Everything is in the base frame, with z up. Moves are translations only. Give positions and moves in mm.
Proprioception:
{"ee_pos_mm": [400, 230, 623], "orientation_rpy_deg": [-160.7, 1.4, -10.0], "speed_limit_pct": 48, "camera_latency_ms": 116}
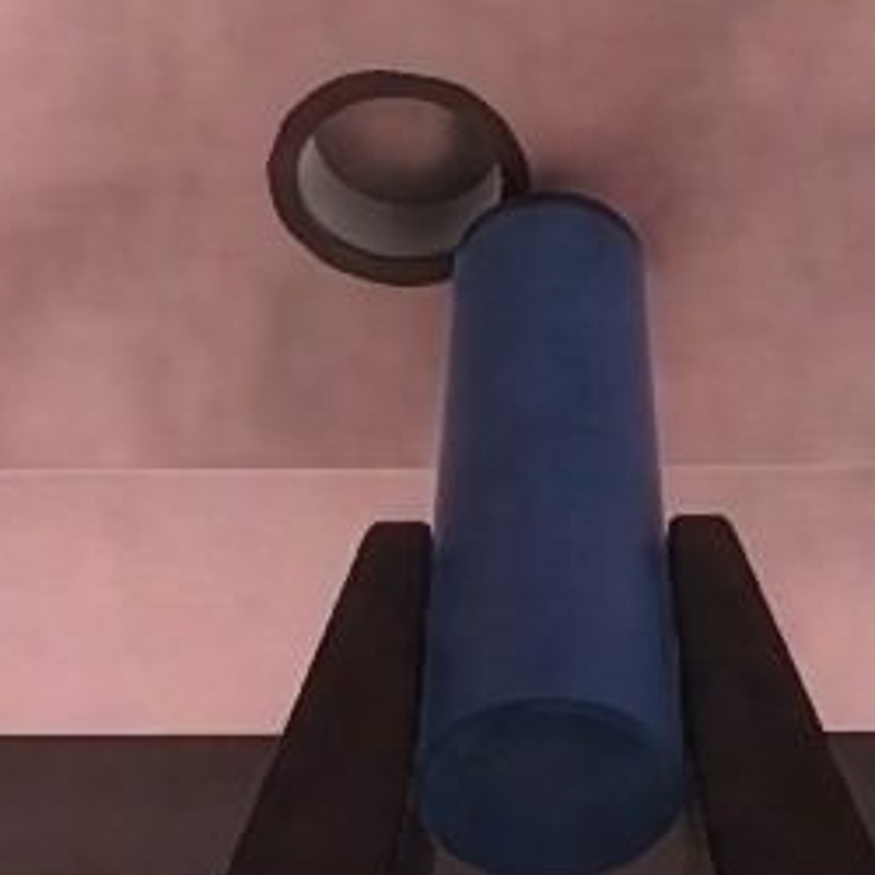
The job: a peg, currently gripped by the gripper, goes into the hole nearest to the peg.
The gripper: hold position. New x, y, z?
[400, 230, 623]
